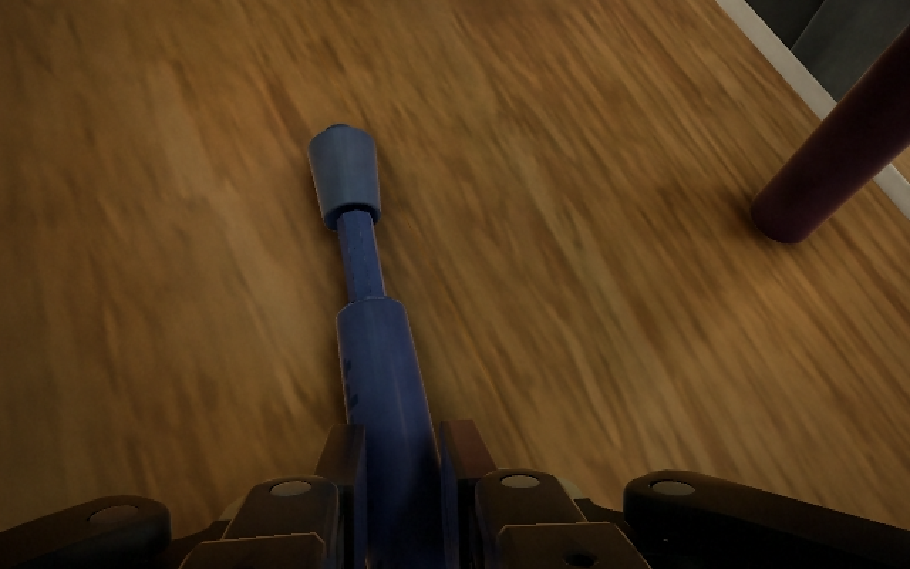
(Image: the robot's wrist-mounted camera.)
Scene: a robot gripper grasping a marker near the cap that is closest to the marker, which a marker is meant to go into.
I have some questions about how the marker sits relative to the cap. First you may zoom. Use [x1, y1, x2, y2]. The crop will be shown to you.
[220, 100, 410, 290]
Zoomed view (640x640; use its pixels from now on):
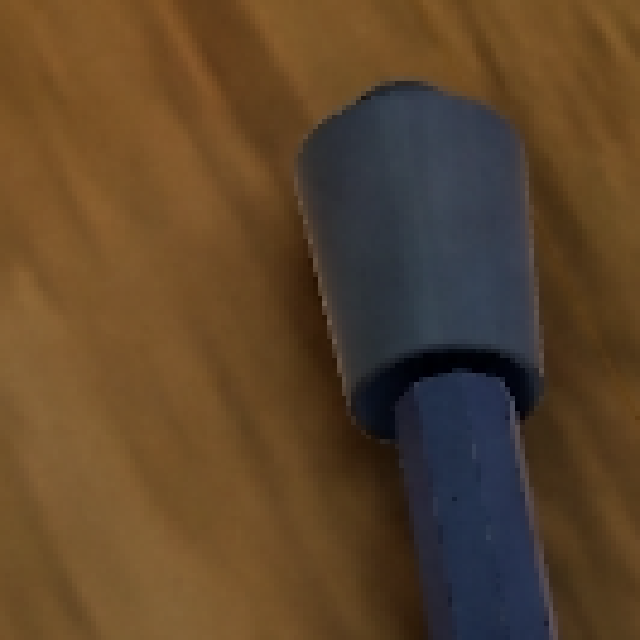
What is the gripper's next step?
It's lined up and straight, so slide it straight in.
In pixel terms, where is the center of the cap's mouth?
[447, 400]
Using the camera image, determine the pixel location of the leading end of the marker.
[454, 404]
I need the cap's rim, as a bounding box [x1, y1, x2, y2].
[359, 349, 534, 447]
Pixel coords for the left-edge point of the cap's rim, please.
[358, 412]
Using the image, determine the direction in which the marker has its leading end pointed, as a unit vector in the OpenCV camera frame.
[-0.21, -0.87, 0.44]
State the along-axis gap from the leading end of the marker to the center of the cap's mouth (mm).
1.5 mm
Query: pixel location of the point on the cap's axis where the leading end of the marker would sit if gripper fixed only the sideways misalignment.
[450, 416]
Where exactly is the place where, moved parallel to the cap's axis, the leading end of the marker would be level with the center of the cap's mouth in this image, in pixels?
[451, 388]
